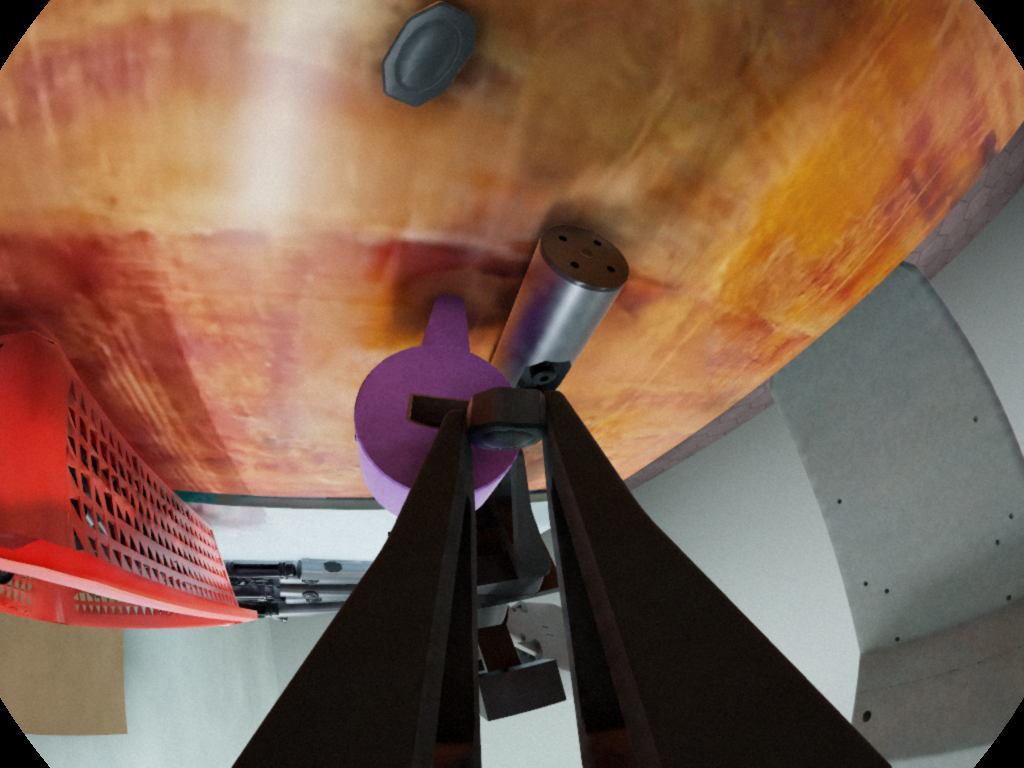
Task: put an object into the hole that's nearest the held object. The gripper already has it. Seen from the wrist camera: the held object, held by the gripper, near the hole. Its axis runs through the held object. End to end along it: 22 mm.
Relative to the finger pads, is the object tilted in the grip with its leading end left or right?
Left
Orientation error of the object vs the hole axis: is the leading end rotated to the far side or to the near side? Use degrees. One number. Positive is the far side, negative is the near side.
15
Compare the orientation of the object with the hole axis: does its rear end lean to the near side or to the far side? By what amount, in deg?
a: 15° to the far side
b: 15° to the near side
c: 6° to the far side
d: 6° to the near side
b
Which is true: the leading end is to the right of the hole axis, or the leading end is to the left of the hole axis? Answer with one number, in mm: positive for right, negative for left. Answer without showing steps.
13.7
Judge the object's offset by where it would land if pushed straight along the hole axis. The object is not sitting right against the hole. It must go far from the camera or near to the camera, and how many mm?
Far from the camera, by 8.2 mm.
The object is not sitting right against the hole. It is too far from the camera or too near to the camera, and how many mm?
Too near to the camera, by 8.2 mm.
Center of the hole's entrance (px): x=441, y=412
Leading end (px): x=496, y=435
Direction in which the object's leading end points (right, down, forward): [-0.20, 0.33, 0.92]
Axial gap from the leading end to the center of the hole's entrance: 14.1 mm
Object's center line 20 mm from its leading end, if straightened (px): x=524, y=384
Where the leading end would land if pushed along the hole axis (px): x=482, y=460
